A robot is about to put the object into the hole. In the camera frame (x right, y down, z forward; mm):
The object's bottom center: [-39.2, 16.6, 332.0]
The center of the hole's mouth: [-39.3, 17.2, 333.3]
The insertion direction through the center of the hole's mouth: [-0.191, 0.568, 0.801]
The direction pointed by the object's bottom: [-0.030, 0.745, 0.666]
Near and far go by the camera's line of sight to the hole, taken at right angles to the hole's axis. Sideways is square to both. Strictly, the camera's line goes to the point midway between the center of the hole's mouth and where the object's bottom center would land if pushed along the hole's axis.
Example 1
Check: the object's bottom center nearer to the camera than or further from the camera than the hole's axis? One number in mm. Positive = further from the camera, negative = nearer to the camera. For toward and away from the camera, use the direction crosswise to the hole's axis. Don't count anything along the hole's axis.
0
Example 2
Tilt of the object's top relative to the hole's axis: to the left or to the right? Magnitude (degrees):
10° left
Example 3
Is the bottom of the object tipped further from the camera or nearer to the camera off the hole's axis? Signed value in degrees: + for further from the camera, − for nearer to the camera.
-12
